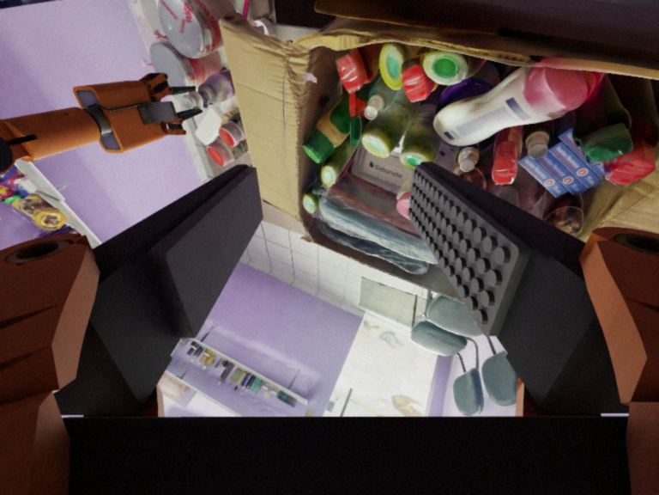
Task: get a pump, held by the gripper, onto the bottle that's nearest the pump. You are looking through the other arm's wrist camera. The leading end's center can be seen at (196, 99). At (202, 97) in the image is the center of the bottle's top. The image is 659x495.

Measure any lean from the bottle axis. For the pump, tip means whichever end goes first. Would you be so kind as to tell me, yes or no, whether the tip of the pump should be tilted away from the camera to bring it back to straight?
No

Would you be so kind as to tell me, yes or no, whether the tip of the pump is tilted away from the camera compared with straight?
Yes

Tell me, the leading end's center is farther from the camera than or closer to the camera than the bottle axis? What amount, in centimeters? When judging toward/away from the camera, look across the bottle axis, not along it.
Unclear from this view: probably between 0.00 cm and 1.40 cm farther. I'd look again from closer, or from another side.
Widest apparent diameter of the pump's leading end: 20 px
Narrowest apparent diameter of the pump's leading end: 12 px
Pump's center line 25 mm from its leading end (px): (187, 102)
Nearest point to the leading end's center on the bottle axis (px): (198, 99)
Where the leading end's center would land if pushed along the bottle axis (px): (200, 97)
